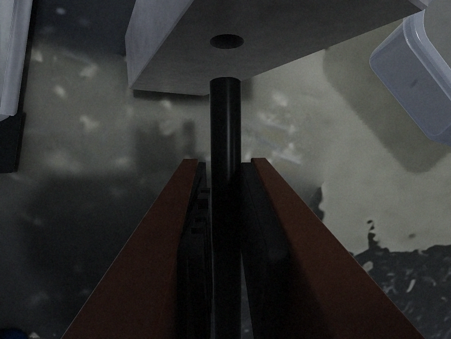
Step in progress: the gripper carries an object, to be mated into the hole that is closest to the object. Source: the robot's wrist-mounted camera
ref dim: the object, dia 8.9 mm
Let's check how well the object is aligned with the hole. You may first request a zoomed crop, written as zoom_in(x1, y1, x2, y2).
zoom_in(70, 0, 350, 280)
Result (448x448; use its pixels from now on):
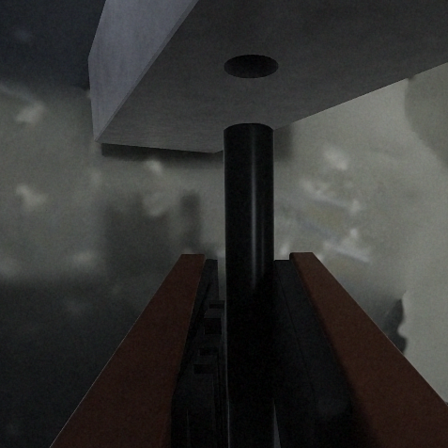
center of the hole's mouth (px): (250, 67)
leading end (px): (248, 129)
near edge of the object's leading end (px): (248, 121)
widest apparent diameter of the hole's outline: 55 px
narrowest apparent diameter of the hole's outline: 24 px
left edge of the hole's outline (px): (223, 67)
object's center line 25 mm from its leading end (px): (249, 270)
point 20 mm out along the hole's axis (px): (252, 177)
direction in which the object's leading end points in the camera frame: [-0.01, -0.99, -0.12]
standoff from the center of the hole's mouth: 12.4 mm
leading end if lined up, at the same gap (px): (251, 136)
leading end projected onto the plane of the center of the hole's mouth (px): (247, 52)
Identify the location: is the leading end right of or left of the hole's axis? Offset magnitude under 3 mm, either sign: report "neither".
neither
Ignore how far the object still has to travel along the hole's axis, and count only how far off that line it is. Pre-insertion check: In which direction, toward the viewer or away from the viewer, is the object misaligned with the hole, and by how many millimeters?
Toward the viewer, 5.9 mm
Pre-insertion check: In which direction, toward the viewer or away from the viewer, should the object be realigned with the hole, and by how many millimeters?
Away from the viewer, 5.9 mm
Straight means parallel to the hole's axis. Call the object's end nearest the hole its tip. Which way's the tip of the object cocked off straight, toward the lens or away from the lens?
Away
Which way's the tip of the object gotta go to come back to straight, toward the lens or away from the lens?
Toward
